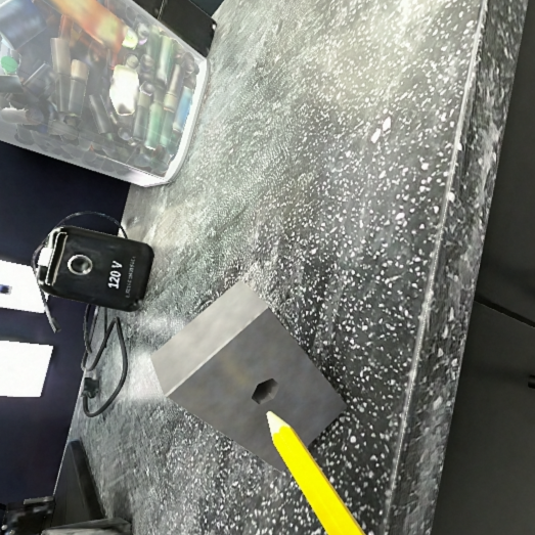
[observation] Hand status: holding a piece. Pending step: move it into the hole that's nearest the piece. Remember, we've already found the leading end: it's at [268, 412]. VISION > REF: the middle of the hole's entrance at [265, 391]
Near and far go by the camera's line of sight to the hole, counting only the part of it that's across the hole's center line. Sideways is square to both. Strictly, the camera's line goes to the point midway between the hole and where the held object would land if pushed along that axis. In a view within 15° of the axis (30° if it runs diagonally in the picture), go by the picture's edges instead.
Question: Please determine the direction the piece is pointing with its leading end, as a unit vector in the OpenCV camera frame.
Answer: [-0.50, -0.41, 0.76]
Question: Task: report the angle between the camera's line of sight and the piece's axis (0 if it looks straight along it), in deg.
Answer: 50
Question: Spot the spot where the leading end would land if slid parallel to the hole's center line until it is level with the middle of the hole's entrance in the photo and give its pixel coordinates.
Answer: [261, 401]
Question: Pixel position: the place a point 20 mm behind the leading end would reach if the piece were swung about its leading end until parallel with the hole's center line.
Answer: [299, 457]
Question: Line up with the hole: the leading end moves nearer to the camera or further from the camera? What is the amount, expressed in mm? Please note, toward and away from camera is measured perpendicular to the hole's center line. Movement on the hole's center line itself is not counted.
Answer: 2 mm nearer
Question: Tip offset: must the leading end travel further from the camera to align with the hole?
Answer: No
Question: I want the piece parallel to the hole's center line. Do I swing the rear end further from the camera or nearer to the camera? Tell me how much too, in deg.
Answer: 1° further
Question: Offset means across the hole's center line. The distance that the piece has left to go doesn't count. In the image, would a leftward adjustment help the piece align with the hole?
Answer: No
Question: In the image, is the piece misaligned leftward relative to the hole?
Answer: Yes
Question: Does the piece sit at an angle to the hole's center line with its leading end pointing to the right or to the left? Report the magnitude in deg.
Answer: 1° right
